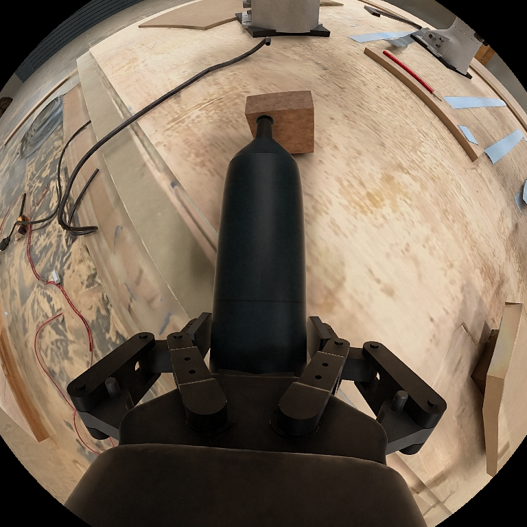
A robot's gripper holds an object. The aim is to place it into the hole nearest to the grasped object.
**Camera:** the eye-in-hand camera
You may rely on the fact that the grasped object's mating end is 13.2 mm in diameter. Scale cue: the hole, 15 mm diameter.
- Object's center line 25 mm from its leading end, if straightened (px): x=263, y=143
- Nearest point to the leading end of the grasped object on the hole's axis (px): x=264, y=124
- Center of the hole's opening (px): x=264, y=121
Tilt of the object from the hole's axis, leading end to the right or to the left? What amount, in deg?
0°
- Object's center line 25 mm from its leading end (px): x=263, y=142
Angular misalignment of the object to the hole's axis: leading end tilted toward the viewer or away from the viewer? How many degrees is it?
4° away
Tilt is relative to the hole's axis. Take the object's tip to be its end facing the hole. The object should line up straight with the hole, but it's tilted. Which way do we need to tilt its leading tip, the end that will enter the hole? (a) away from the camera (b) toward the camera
b
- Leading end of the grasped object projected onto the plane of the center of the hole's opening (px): x=264, y=120
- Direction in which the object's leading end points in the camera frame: [0.02, -0.97, 0.24]
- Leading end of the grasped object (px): x=264, y=122
